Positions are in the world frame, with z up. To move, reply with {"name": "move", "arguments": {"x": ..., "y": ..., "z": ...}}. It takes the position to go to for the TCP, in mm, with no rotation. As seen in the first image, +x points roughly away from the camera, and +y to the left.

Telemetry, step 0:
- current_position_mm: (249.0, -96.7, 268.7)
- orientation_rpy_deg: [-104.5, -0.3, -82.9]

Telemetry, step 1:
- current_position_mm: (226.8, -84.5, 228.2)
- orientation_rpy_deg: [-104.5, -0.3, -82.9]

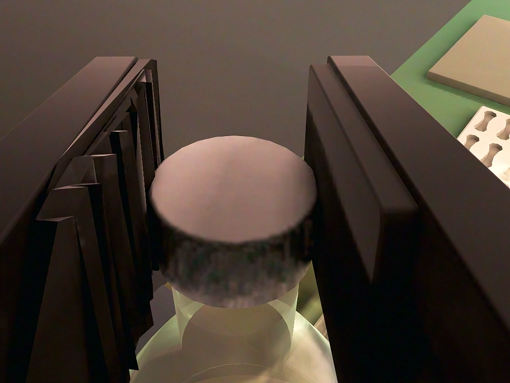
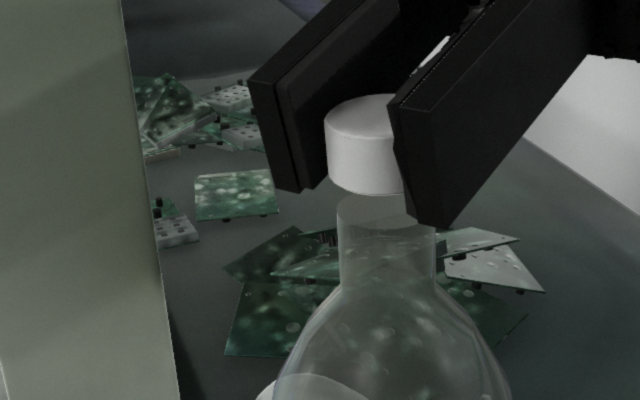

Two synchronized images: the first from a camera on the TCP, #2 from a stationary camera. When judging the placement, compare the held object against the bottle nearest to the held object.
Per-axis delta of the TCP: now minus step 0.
(-22.2, 12.2, -40.5)
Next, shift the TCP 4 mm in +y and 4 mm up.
{"name": "move", "arguments": {"x": 226.8, "y": -80.5, "z": 232.2}}
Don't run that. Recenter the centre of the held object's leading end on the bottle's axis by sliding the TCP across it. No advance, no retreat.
{"name": "move", "arguments": {"x": 227.0, "y": -84.5, "z": 228.2}}
